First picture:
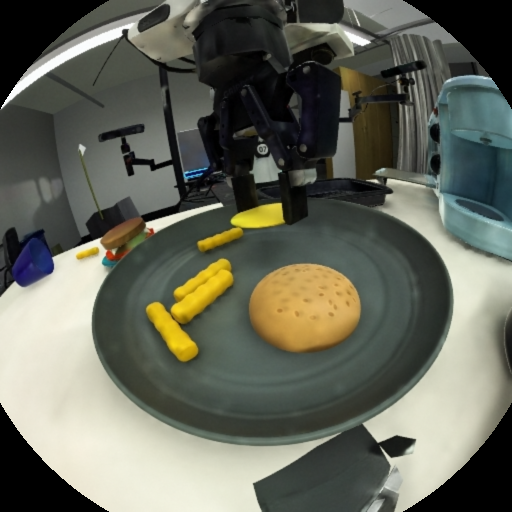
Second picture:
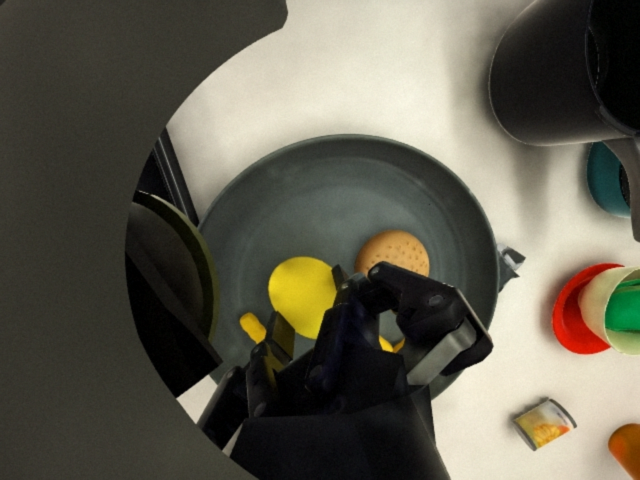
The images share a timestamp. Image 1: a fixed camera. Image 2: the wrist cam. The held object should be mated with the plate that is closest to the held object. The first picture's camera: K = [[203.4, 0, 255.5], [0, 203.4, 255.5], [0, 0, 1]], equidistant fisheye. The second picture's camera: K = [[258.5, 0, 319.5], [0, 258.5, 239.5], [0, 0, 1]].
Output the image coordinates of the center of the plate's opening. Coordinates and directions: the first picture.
(263, 238)
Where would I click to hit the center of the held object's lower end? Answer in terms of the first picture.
(270, 214)
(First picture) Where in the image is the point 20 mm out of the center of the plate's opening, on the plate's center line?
(260, 211)
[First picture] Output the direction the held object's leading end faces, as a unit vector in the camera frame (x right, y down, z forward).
[0.12, 0.88, 0.45]
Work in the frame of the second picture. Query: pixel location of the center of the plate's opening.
(348, 304)
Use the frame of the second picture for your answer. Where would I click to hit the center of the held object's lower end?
(311, 298)
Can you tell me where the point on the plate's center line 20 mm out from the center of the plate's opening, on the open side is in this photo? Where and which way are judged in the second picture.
(353, 317)
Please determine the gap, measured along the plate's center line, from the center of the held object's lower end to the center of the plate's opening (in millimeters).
8
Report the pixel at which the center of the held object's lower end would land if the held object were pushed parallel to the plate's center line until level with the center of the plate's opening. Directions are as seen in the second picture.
(311, 293)
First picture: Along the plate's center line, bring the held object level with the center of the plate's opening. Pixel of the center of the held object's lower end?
(271, 223)
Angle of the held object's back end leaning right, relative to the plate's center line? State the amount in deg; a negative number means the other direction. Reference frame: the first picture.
0
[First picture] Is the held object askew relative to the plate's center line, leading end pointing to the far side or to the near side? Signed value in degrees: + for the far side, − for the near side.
-1
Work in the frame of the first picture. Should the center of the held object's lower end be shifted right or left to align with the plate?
left
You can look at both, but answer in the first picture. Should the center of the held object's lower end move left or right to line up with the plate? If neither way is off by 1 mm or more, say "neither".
left
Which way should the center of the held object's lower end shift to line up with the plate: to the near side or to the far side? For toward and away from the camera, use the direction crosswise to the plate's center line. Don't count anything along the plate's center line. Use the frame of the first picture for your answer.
near side
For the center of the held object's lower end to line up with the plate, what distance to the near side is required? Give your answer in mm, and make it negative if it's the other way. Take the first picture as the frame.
+30
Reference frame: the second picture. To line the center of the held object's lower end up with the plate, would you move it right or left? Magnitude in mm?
25 mm right
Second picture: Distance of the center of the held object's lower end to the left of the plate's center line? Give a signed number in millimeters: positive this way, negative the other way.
+25
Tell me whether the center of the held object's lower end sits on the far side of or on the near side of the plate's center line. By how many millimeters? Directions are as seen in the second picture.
17 mm to the near side
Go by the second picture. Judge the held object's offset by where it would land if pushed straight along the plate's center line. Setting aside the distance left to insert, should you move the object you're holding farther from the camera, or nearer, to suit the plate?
Farther
